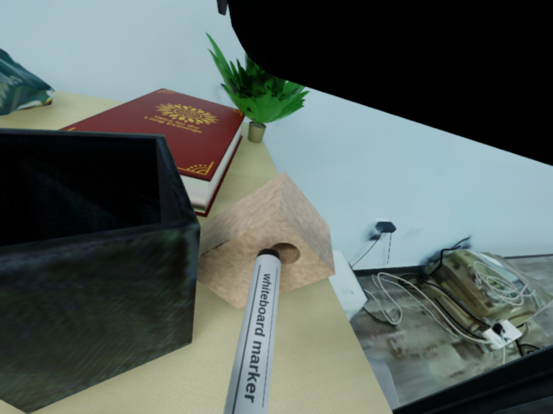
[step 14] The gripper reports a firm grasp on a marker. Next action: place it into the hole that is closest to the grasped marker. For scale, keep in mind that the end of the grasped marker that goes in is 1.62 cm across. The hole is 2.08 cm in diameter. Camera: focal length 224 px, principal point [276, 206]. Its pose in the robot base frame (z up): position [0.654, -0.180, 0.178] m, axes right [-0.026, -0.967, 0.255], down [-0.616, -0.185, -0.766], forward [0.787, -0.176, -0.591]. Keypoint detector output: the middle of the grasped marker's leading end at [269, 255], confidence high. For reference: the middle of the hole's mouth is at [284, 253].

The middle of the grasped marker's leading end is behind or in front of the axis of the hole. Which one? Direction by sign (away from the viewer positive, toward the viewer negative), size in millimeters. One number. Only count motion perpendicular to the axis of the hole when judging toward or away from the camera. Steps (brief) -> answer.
Leading end at [269, 255], hole at [284, 253]
Gap along the axis ≈ 5.0 mm
Pushed straight in, it lands at [270, 249]
Its miss has a component of 2.3 px toward the viewer
Scale that way ≈ 1.04 px/mm
Offset = 2.3 / 1.04 = 2.2 mm
Answer: -2.2

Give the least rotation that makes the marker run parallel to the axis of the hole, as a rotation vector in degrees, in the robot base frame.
[0, 0, -1]

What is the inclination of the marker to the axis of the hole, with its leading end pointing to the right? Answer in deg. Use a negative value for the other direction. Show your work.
Leading end at [269, 255]
50 mm back along its center line: [256, 338]
If it were straight, that would be at [254, 337]
The difference has a component of 1.9 px to the right
At about 2.17 px/mm, that's 1.9 / 2.17 = 0.9 mm
Its back end leans asin(0.9 / 50) = 1° that way, so its leading end points to the left
Answer: -1

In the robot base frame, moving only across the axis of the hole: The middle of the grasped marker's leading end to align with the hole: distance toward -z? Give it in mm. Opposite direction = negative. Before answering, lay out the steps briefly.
Move to the right ≈ 9.8 mm, along [-0.13, -0.98, 0.17]
Move away from the viewer ≈ 2.2 mm, along [-0.02, -0.17, -0.99]
z: 9.8 × 0.17 + 2.2 × -0.99 = -0.5 mm
Answer: 0.5

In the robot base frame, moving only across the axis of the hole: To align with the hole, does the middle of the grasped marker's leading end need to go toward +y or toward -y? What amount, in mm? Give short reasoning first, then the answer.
Move to the right ≈ 9.8 mm, along [-0.13, -0.98, 0.17]
Move away from the viewer ≈ 2.2 mm, along [-0.02, -0.17, -0.99]
y: 9.8 × -0.98 + 2.2 × -0.17 = -10.0 mm
Answer: -y, 10.0 mm

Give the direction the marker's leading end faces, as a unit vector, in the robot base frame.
[0.99, -0.12, 0.00]

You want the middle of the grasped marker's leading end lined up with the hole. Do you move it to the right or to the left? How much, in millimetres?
right, 9.8 mm

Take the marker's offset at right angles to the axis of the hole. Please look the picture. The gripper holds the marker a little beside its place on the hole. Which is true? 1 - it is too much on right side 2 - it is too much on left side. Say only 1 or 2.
2

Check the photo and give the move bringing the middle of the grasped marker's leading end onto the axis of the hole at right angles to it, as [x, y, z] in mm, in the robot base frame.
[-1.4, -10.0, -0.6]

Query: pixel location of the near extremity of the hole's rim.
[286, 242]

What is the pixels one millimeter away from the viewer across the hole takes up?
1.0

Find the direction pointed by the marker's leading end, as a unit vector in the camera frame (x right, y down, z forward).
[0.09, -0.59, 0.80]

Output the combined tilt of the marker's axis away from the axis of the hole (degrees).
1°
